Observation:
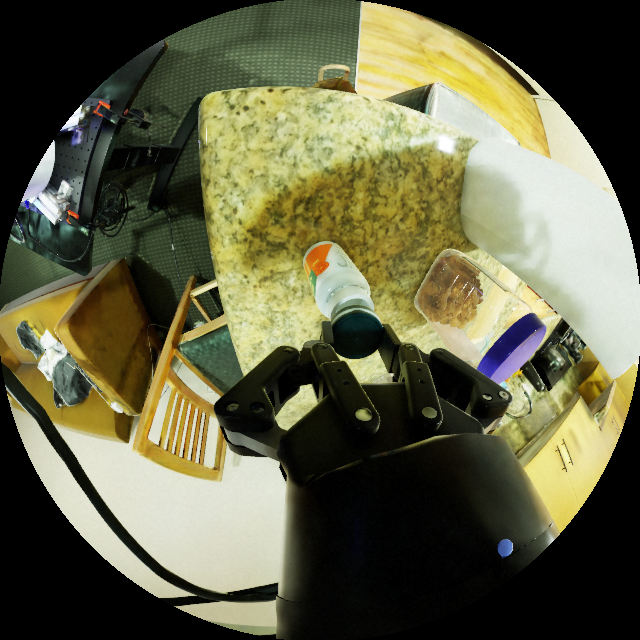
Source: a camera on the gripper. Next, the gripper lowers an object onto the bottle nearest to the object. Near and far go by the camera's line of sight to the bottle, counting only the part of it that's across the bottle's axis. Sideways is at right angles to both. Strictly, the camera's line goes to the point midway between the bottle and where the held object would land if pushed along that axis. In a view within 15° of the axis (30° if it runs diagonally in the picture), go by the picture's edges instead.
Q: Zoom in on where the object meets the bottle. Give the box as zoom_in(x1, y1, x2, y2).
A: zoom_in(300, 260, 400, 360)
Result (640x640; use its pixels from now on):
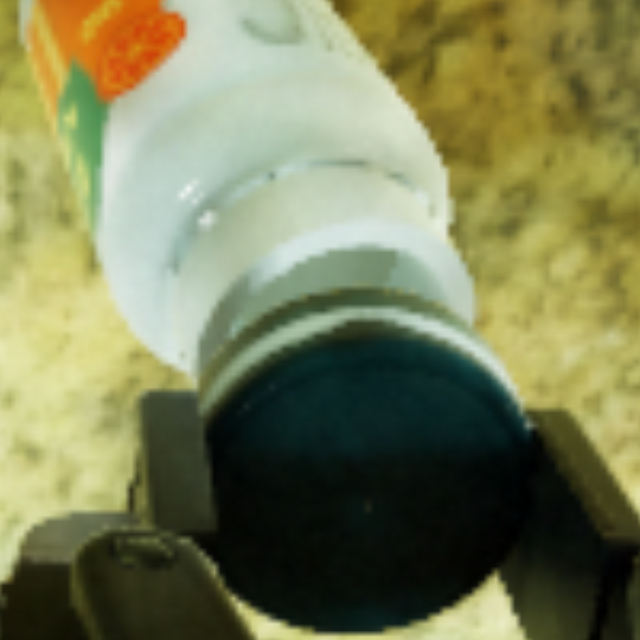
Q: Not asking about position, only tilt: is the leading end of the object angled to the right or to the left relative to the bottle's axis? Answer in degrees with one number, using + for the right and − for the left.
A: 6
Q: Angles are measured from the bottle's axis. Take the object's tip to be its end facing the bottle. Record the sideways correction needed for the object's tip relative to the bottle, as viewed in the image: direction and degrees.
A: Left, 6°
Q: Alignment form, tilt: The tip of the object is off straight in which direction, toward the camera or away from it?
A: The tip is off straight by 15° away from the camera.
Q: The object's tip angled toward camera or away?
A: away
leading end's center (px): (350, 436)
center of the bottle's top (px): (339, 345)
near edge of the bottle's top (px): (288, 241)
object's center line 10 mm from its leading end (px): (361, 483)
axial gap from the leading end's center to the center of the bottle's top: 15.8 mm
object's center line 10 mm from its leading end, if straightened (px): (378, 494)
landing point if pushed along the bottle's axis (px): (311, 354)
